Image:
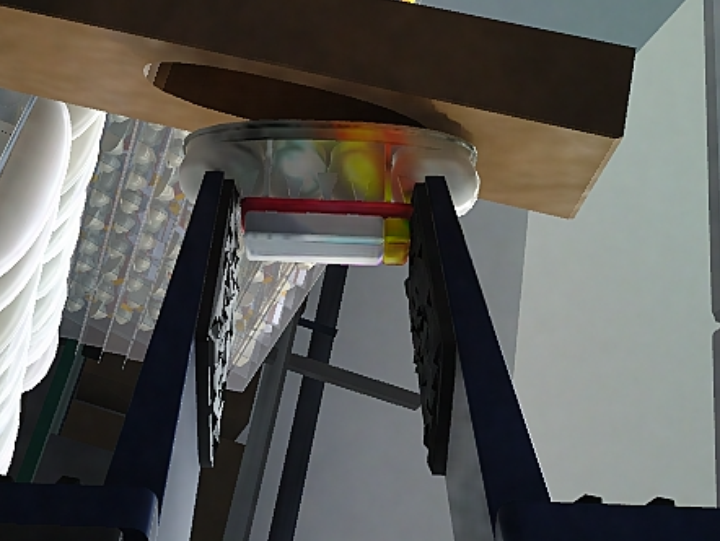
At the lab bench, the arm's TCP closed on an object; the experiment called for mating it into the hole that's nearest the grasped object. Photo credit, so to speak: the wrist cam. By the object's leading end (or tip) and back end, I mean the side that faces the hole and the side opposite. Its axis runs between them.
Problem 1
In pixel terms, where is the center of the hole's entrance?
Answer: (283, 105)
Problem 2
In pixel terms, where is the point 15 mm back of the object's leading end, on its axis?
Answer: (326, 214)
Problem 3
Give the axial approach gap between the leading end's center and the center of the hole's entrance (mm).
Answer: 9
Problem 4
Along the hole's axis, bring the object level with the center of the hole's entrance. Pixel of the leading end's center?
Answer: (339, 113)
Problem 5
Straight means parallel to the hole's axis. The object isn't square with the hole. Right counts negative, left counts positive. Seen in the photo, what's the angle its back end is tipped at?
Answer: -10°
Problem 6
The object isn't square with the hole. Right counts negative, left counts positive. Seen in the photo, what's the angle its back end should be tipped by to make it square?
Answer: 10°
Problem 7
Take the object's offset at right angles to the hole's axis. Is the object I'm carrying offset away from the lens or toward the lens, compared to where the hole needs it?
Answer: It's offset toward the lens.
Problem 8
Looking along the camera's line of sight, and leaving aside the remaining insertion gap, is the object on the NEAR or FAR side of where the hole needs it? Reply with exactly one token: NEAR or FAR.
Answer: NEAR
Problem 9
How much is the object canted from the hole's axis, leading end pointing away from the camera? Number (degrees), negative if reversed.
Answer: 14
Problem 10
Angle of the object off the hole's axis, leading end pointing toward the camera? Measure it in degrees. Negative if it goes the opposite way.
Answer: -14
